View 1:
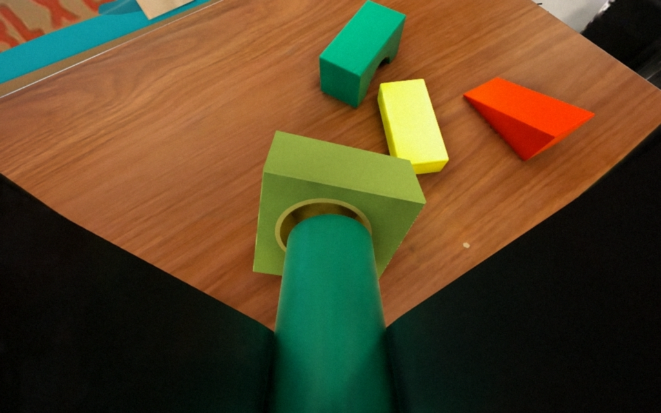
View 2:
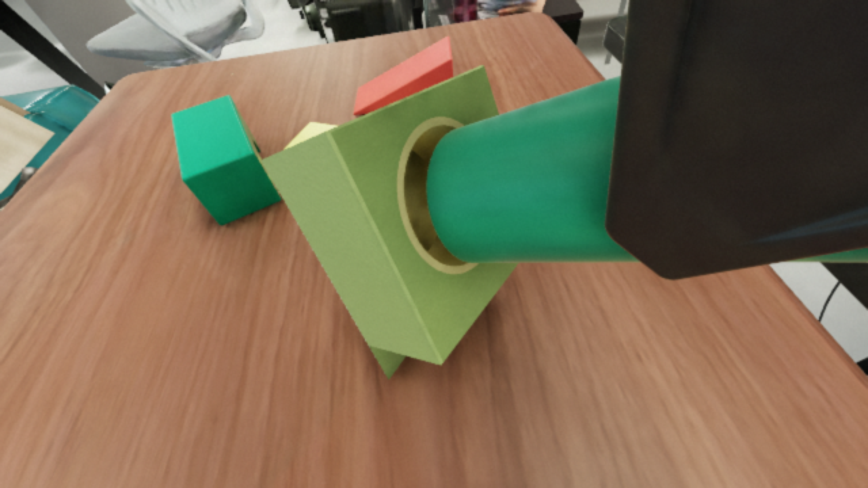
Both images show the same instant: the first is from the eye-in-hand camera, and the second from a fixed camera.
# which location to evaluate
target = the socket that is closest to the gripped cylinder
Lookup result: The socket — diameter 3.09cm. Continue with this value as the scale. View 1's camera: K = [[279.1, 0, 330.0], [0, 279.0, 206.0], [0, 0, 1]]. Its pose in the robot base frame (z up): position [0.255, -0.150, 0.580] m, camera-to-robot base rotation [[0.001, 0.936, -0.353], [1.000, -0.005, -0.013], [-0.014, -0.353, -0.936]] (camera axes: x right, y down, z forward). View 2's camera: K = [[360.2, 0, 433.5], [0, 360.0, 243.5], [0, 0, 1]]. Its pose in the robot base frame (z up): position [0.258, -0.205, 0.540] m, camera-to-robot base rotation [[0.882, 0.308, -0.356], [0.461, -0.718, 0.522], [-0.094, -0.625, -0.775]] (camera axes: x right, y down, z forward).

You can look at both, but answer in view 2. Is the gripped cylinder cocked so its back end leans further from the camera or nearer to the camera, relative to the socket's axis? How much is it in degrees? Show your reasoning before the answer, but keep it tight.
Leading end at (469, 196)
20 mm back along its center line: (555, 185)
If it were straight, that would be at (555, 184)
The difference has a component of 0.6 px further from the camera
At about 2.27 px/mm, that's 0.6 / 2.27 = 0.3 mm
Its back end leans asin(0.3 / 20) = 1° that way, so its leading end points nearer to the camera
=> 1° further
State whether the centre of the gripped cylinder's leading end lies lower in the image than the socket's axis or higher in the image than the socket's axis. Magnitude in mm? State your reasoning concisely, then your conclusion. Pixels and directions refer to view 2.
Leading end at (469, 196), socket at (455, 196)
Gap along the axis ≈ 1.6 mm
Pushed straight in, it lands at (464, 197)
Its miss has a component of 2.2 px toward the bottom of the picture
Scale that way ≈ 4.48 px/mm
Offset = 2.2 / 4.48 = 0.5 mm
=> 0.5 mm lower
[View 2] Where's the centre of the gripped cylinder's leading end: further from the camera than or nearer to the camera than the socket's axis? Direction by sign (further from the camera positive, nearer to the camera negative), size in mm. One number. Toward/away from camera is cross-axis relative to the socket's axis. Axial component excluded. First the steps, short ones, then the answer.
View 2: leading end at (469, 196), socket at (455, 196)
View 1: leading end at (329, 243), socket at (323, 235)
Let g be the gap along the axis, d the offset away from view 2's camera, and s the offset downward in view 2
s ≈ 0.5 mm
In view 2 it looks 3.2 mm out along the axis: 0.78 g + 0.63 d = 3.2
In view 1 it looks 2.4 mm across the axis (right is positive): 0.84 d - 0.54 s = 2.4
Solving: g = 1.5 mm, d = 3.2 mm
=> 3.2
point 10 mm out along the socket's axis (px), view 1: (322, 258)
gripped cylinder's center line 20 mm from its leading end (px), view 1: (329, 294)
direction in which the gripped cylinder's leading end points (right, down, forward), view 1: [0.00, -0.67, 0.74]
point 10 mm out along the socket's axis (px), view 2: (493, 190)
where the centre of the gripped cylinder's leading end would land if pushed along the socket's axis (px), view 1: (329, 239)
